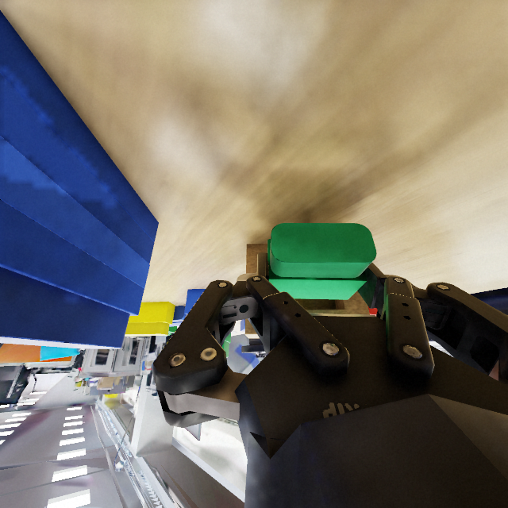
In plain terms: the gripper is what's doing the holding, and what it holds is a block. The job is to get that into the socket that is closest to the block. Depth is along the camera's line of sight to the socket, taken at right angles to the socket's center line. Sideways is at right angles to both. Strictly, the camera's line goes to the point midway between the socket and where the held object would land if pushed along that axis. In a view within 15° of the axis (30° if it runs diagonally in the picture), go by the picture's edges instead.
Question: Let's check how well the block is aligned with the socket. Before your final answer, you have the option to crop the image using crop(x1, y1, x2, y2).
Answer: crop(250, 190, 410, 350)
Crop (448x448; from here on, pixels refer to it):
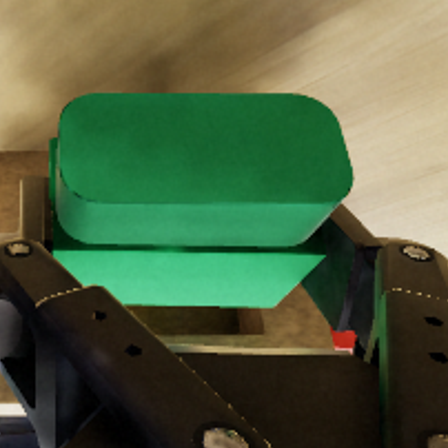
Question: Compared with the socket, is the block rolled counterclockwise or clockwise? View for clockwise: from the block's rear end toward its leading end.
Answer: clockwise
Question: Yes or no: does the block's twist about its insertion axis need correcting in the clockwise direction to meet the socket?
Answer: No
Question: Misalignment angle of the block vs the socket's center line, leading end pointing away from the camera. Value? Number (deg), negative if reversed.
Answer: -4
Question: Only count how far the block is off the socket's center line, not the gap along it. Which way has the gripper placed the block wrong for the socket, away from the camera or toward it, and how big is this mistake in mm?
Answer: Away from the camera, 4.0 mm.
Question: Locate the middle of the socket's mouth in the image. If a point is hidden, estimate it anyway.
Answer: [149, 282]
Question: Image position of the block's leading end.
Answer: [155, 253]
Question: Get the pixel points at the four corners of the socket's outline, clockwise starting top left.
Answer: [43, 235], [246, 230], [265, 334], [46, 337]
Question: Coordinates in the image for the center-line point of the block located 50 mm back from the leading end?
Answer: [192, 166]
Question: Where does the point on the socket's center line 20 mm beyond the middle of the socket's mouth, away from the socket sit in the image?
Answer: [159, 262]
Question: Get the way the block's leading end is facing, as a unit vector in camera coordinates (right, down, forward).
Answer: [0.04, 0.50, 0.87]
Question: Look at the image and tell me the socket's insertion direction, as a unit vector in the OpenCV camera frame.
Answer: [0.06, 0.44, 0.90]
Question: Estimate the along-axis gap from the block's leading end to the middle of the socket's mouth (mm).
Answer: 14.7 mm
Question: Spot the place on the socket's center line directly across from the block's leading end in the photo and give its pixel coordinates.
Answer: [156, 268]
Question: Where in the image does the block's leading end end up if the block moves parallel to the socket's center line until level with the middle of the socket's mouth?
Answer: [148, 268]
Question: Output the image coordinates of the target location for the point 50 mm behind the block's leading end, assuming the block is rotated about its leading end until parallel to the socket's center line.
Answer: [189, 178]
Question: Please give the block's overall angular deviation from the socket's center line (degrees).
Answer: 4°
